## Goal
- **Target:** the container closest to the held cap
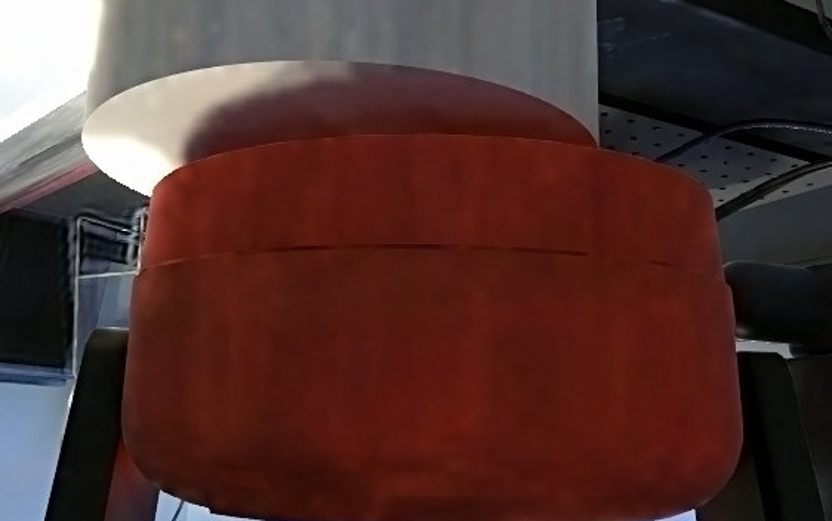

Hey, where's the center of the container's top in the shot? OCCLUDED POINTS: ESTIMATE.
[342, 171]
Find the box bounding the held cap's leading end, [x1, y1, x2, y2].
[152, 132, 711, 256]
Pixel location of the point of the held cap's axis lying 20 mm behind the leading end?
[426, 368]
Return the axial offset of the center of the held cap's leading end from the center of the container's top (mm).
3.7
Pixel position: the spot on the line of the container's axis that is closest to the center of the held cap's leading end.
[340, 198]
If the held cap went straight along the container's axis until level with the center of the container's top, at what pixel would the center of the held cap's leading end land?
[427, 186]
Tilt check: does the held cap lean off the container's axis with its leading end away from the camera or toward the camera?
toward
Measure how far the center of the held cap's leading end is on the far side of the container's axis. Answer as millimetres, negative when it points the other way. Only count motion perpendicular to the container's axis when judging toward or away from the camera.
4.9
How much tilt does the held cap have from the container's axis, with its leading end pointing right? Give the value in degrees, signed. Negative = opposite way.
-0.7
